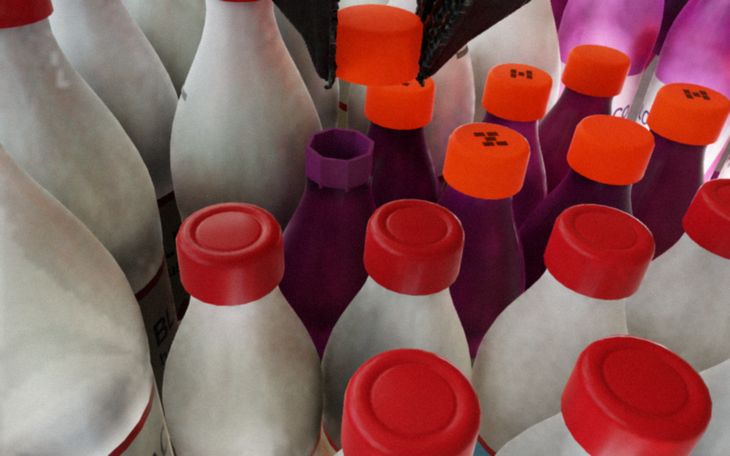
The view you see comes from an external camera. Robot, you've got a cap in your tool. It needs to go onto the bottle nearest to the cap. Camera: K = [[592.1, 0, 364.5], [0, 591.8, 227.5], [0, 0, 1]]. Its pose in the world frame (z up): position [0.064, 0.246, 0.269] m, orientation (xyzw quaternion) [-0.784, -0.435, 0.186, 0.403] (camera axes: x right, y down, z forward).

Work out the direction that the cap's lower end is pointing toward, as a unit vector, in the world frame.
[0.00, 0.01, -1.00]

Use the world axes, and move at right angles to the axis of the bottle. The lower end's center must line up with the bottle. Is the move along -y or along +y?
-y

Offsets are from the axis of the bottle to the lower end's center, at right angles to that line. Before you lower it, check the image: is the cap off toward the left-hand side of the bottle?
No

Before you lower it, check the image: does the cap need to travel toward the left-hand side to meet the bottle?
Yes

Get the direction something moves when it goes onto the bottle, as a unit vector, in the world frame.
[0.00, 0.00, -1.00]

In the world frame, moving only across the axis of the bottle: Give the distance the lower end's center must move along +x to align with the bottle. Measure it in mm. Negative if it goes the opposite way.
-6.6

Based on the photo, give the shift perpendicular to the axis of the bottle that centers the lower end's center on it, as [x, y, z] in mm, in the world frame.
[-6.6, -7.6, 0.0]

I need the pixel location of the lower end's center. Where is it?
[374, 66]

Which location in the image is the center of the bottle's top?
[340, 143]

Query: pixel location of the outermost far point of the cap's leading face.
[374, 49]

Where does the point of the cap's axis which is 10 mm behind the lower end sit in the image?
[375, 36]

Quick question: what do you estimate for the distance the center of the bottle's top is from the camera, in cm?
21.3 cm

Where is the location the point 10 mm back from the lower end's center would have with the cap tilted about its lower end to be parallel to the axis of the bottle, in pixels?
[376, 35]

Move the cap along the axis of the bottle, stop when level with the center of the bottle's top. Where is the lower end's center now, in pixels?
[368, 147]
